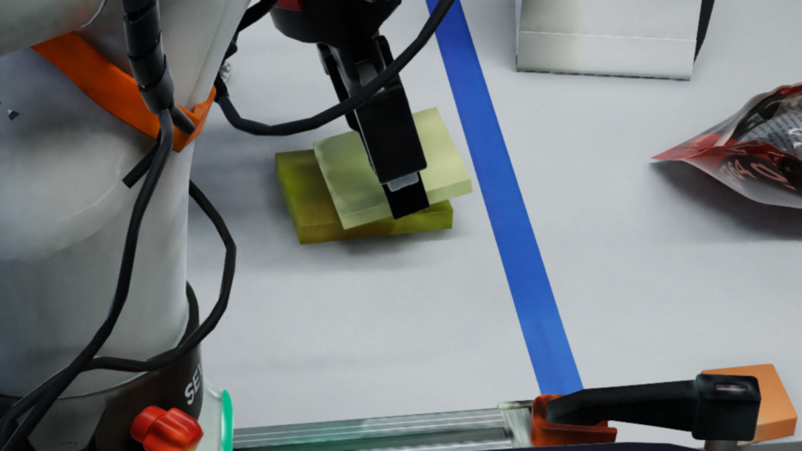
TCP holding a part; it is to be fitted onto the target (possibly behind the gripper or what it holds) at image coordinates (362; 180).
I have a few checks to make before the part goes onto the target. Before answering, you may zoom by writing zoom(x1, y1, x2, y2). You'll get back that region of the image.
zoom(220, 0, 630, 410)
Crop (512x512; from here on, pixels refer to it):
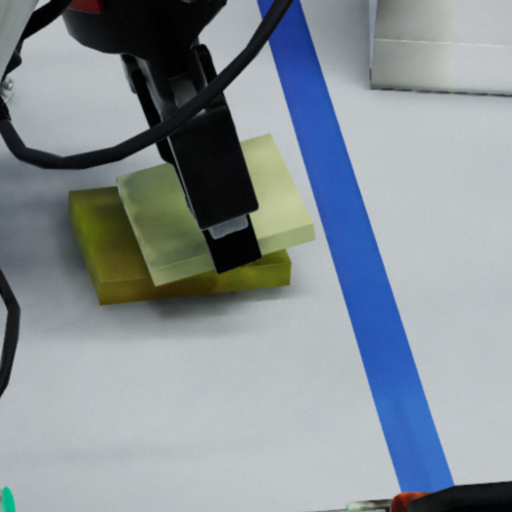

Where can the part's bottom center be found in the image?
[215, 216]

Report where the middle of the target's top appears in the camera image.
[178, 225]

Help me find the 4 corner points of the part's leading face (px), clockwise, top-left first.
[118, 192], [272, 149], [316, 241], [155, 286]

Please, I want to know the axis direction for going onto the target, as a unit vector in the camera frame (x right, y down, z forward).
[-0.04, 0.81, 0.58]

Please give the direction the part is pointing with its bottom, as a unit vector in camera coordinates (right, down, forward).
[0.16, 0.77, 0.62]

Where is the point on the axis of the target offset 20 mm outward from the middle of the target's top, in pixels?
[179, 190]

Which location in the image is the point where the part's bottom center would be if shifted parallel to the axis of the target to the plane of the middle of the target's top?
[213, 246]

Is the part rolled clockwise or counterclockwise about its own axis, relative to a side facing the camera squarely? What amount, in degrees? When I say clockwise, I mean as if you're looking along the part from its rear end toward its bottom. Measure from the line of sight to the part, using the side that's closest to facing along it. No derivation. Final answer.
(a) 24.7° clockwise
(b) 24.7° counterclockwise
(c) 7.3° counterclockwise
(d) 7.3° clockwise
c

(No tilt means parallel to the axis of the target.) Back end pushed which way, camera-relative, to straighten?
Away from the camera.

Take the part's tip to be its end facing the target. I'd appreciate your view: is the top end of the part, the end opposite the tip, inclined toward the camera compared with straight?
Yes

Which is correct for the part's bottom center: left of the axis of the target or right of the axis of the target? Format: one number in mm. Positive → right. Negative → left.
+17.0

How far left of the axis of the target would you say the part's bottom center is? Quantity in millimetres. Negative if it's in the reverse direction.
-17.0

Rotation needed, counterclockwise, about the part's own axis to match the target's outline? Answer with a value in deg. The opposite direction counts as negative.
-0.5

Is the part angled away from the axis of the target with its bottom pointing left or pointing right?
right

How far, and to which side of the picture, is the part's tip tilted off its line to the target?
11.3° to the right

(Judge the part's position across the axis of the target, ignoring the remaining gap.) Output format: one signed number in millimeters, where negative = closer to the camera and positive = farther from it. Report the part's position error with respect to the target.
-15.9

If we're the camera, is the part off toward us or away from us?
toward us

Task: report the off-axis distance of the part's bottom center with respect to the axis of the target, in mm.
23.3 mm

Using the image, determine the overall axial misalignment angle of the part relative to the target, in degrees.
11.8°
